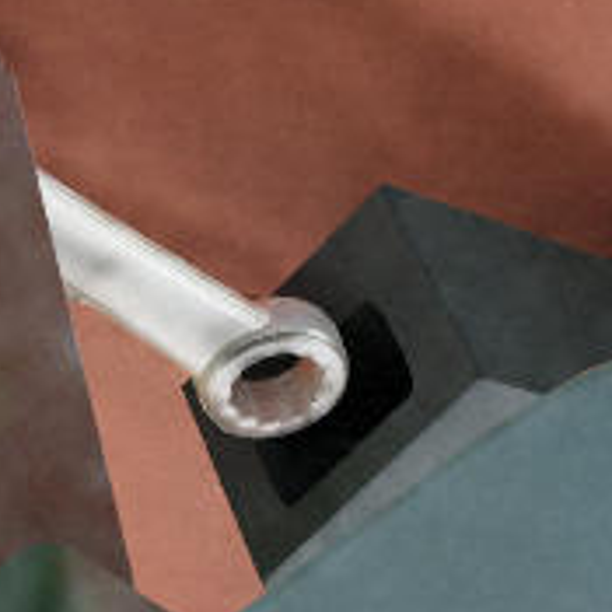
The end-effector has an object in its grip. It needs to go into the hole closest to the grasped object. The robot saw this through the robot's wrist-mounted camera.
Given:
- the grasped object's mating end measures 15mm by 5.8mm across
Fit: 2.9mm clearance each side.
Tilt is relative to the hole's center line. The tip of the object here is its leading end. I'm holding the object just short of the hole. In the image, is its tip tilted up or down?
Down
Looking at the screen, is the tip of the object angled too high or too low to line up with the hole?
Too low
